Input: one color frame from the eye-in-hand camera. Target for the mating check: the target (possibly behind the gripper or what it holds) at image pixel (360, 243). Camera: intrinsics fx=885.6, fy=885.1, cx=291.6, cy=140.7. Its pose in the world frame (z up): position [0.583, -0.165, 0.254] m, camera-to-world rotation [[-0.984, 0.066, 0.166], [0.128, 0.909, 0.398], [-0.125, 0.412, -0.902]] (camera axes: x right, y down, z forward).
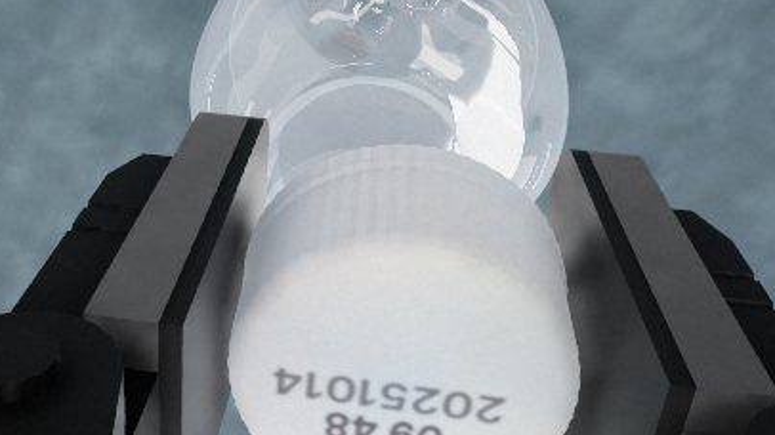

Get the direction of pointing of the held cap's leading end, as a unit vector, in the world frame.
[0.00, -0.03, -1.00]
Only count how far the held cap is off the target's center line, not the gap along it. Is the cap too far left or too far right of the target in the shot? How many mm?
Right, 4.6 mm
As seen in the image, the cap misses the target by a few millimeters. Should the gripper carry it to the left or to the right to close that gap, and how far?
To the left, 4.6 mm
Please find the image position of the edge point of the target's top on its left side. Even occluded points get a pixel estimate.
(255, 235)
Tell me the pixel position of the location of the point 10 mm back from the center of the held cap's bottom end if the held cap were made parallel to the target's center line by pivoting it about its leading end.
(399, 348)
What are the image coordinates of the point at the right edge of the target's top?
(468, 252)
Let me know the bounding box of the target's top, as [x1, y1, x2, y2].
[256, 148, 466, 329]
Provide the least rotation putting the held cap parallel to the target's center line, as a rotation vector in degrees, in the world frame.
[2, 0, 0]
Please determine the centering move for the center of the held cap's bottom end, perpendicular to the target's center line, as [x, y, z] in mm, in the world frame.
[5.4, 5.5, 0.0]
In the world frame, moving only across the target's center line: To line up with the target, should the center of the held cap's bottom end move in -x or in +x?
+x
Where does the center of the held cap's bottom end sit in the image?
(400, 284)
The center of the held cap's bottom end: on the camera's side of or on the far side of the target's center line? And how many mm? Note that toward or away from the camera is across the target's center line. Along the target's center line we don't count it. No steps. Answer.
Camera's side, 6.3 mm
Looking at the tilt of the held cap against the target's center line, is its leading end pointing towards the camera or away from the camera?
Towards
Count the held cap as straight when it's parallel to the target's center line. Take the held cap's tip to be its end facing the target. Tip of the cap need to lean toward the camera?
No
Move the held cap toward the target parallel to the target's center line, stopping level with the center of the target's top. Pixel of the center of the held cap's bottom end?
(403, 199)
